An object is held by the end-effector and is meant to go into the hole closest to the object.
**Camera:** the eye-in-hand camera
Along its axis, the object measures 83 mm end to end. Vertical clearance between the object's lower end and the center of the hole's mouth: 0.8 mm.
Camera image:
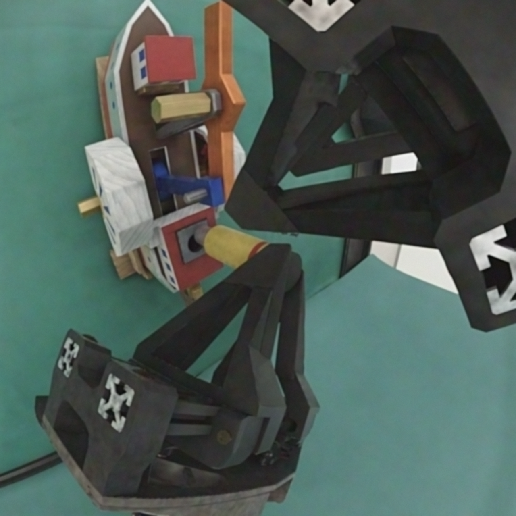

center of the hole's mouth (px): [196, 242]
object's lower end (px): [200, 233]
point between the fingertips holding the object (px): [282, 257]
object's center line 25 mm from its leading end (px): [221, 242]
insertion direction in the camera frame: [-0.71, -0.31, 0.63]
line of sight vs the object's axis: 36.0°
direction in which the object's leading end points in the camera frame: [-0.70, -0.30, 0.65]
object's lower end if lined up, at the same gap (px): [196, 243]
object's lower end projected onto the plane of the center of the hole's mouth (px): [200, 233]
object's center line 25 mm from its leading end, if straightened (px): [221, 242]
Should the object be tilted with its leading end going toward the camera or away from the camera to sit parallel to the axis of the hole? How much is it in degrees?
toward, 1.2°
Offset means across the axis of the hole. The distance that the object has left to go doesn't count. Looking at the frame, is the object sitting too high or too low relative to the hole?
Too high
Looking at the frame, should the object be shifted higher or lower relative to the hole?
Lower
